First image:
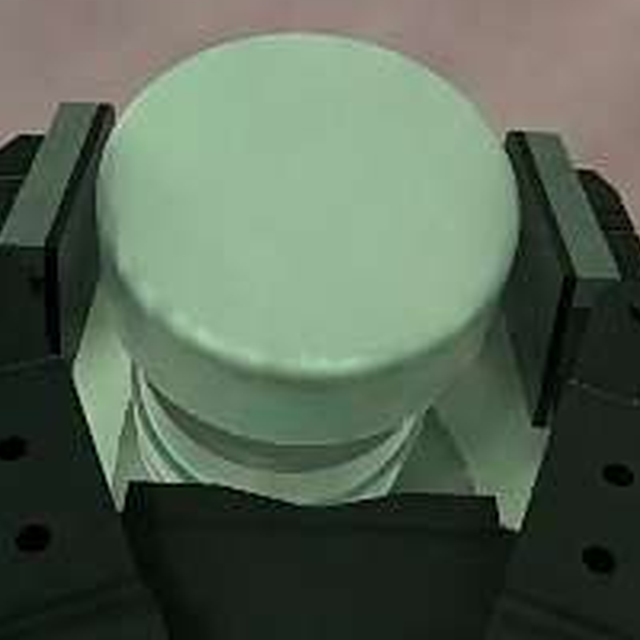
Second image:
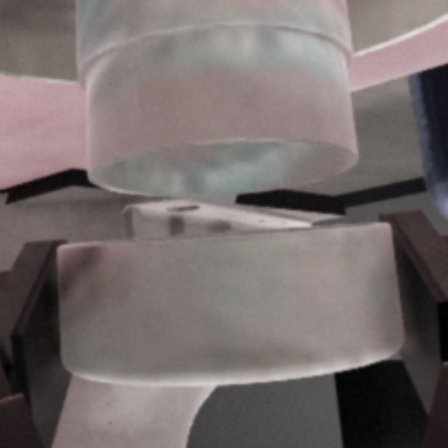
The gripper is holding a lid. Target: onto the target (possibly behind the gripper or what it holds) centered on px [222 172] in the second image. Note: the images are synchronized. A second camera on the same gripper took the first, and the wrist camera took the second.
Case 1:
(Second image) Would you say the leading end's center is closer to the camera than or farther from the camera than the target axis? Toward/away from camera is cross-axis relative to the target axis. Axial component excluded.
Farther
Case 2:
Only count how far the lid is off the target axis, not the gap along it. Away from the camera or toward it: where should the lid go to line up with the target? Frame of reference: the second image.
Toward it
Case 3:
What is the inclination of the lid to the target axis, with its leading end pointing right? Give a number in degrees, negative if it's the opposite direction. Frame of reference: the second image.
-0.1
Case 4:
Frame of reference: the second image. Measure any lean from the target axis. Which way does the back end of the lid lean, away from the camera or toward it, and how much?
Away from the camera, 8.0 degrees.
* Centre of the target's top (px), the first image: (290, 314)
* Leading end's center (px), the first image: (301, 259)
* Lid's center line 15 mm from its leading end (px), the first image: (310, 196)
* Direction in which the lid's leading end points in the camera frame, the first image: [-0.11, 0.69, 0.71]
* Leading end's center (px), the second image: (222, 234)
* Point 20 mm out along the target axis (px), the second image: (232, 296)
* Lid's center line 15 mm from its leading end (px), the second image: (230, 327)
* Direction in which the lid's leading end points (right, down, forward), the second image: [-0.07, -0.97, 0.23]
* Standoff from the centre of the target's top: 9.6 mm
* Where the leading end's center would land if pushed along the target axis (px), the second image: (218, 177)
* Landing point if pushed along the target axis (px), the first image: (297, 288)
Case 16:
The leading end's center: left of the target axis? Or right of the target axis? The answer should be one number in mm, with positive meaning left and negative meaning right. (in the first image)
-0.4
